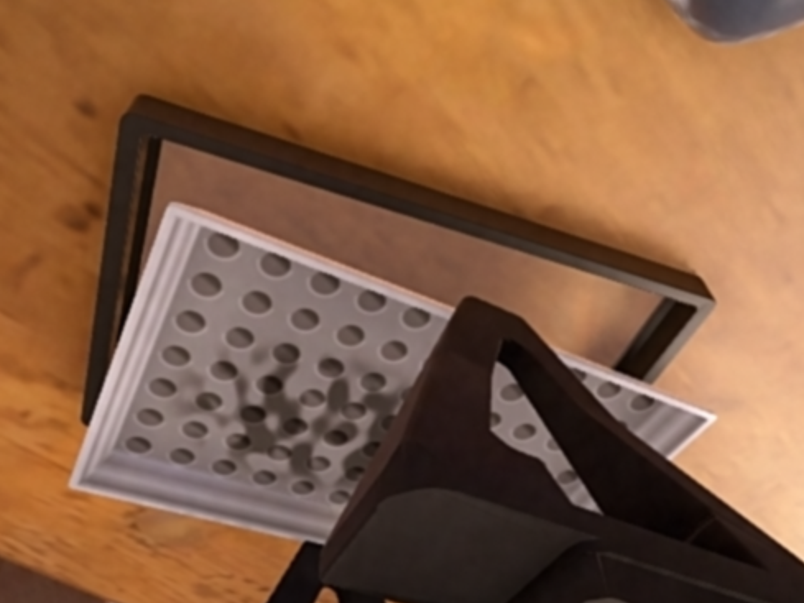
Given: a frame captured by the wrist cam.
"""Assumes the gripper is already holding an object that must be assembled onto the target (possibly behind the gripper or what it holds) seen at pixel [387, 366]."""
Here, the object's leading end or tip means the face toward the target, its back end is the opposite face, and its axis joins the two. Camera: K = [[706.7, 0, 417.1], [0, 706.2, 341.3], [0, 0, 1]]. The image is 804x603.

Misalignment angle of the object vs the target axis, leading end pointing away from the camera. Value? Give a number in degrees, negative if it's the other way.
0
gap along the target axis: 12 mm
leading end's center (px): (392, 419)
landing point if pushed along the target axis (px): (390, 385)
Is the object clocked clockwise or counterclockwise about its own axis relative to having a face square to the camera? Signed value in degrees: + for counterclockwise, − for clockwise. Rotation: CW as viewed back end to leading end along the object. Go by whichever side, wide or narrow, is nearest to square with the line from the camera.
-30
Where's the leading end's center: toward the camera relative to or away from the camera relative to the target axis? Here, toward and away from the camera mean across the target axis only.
away
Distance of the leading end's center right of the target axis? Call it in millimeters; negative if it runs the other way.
1
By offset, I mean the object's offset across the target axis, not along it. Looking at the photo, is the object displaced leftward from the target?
No
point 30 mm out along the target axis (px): (391, 459)
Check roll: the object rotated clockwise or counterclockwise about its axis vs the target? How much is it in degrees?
clockwise, 7°
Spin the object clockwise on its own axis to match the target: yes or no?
no
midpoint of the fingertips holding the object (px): (404, 435)
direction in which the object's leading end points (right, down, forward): [-0.08, -0.65, 0.76]
